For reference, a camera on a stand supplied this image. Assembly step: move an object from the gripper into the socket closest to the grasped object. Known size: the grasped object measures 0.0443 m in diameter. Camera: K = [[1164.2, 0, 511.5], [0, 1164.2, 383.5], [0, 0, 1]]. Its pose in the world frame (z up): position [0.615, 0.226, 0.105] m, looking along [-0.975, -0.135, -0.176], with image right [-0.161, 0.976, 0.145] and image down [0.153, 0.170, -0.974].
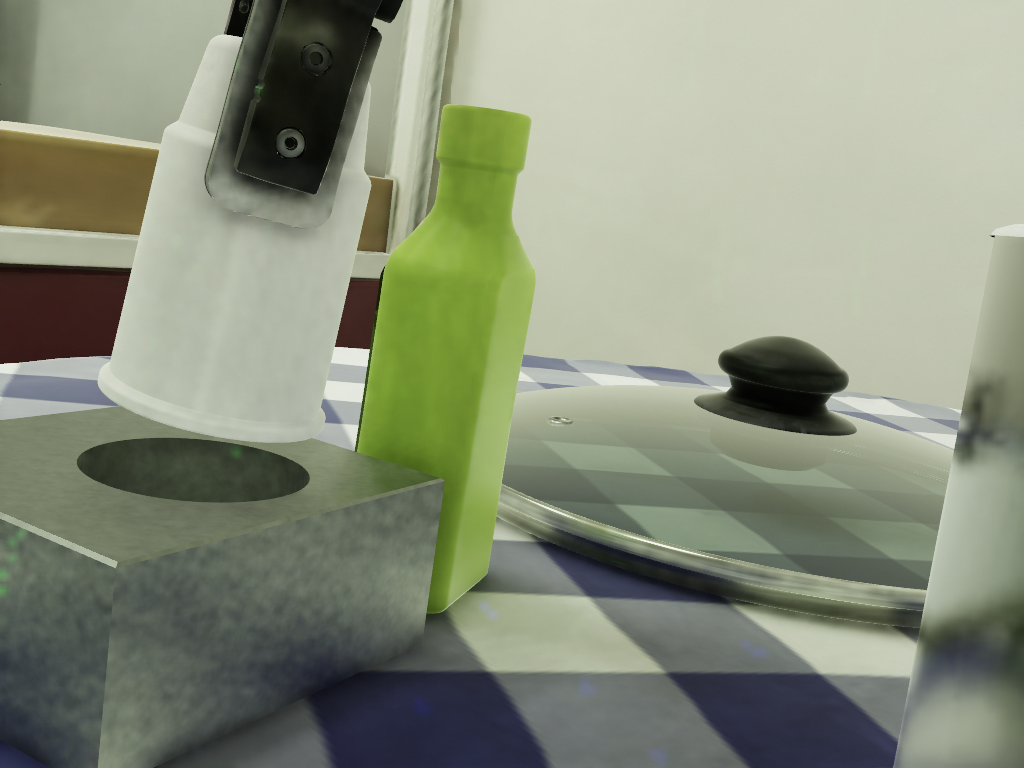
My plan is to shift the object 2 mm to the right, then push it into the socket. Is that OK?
Not yet. That move goes the wrong way. Swing the object's top 7° to the left and 3° further from the camera, pivoting on its leading end. Move the object 2 mm to the left. Then guide it straight in.

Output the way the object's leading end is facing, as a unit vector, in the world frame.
[0.00, -0.12, -0.99]

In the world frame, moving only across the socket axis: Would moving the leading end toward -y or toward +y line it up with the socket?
-y

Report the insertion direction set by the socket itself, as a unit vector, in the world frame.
[0.00, 0.00, -1.00]
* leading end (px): [213, 404]
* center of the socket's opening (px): [196, 467]
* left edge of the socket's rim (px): [77, 458]
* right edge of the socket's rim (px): [309, 476]
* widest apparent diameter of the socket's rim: 233 px
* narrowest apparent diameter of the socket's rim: 63 px
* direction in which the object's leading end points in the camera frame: [-0.27, 0.95, 0.19]
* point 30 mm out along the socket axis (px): [211, 320]
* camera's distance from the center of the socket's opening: 24.2 cm
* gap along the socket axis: 13 mm
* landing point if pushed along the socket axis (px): [206, 468]
